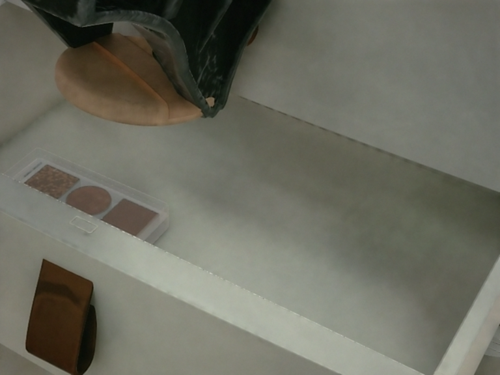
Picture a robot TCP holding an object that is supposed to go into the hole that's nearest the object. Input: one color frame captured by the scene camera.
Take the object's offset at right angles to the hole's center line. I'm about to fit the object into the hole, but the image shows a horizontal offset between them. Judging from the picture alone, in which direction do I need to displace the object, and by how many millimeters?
Right, 11.5 mm.

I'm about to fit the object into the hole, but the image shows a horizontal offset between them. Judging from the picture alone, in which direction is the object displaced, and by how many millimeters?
Left, 11.5 mm.

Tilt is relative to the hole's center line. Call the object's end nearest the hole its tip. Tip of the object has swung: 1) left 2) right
1

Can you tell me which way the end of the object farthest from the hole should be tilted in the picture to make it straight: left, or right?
Left

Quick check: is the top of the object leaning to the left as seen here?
No.

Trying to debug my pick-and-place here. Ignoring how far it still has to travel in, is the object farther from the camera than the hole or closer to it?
Farther

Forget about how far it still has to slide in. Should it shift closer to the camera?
Yes

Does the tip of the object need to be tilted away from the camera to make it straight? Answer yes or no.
yes

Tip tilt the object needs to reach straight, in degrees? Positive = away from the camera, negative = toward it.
+7.9°
